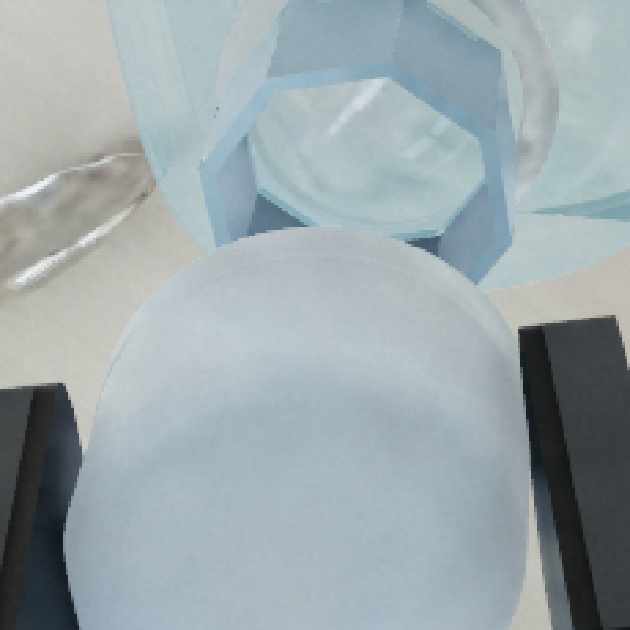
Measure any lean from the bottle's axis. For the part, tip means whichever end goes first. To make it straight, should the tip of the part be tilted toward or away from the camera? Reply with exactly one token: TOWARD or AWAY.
TOWARD
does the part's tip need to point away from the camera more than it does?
no
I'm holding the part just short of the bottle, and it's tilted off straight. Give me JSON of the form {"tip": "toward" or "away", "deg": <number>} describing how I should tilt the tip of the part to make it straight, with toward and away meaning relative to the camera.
{"tip": "toward", "deg": 2}
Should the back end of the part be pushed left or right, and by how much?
Left, 6°
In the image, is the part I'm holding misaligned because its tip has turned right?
No
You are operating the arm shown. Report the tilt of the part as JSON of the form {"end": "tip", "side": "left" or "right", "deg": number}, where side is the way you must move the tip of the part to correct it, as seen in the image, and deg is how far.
{"end": "tip", "side": "right", "deg": 6}
